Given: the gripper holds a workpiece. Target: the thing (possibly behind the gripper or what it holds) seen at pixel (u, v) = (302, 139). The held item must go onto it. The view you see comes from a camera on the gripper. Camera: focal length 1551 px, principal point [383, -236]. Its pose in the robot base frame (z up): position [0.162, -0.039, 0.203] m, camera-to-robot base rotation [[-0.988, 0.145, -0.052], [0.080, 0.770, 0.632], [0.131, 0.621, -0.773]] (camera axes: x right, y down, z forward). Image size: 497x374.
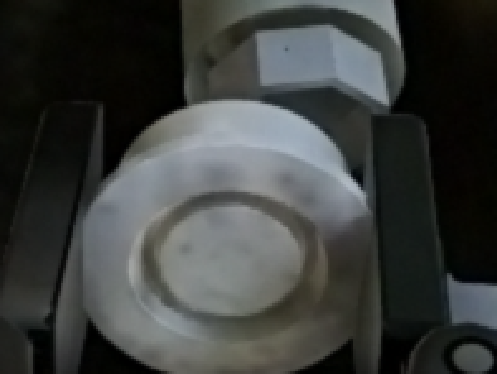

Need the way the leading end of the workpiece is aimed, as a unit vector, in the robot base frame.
[-0.06, 0.24, -0.97]
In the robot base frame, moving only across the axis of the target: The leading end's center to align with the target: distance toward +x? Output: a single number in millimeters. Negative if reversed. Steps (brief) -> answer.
Move to the right ≈ 8.7 mm, along [-1.00, 0.07, 0.00]
Move away from the viewer ≈ -1.2 mm, along [0.07, 1.00, 0.00]
x: 8.7 × -1.0 + -1.2 × 0.07 = -8.8 mm
So: -8.8
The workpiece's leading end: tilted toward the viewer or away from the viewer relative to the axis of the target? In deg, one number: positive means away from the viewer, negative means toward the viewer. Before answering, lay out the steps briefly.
If it were straight, the workpiece would be seen about 54° from end-on
It's seen about 41° from end-on
Its back end leans 54 - 41 = 13° toward the viewer, so its leading end points away from the viewer
So: 13
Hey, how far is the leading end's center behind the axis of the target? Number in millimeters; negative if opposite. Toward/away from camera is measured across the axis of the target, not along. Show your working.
Leading end at [233, 195], target at [302, 139]
Gap along the axis ≈ 6.0 mm
Pushed straight on, it lands at [231, 153]
Its miss has a component of 6.1 px away from the viewer
Scale that way ≈ 5.15 px/mm
Offset = 6.1 / 5.15 = 1.2 mm
So: 1.2
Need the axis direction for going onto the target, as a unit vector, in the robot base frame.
[0.00, 0.00, -1.00]
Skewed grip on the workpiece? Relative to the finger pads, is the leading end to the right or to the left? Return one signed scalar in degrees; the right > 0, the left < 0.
0
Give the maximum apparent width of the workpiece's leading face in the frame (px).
238 px
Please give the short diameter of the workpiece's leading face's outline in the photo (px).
186 px
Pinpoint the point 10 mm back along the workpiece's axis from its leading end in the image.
[230, 255]
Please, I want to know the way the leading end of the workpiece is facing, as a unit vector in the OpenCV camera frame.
[-0.04, -0.43, 0.90]
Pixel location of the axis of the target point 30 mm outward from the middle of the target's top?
[327, 366]
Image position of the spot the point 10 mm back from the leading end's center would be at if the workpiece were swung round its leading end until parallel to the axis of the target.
[238, 268]
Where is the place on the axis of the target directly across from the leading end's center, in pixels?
[306, 180]
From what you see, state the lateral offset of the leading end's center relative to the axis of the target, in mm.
8.8 mm
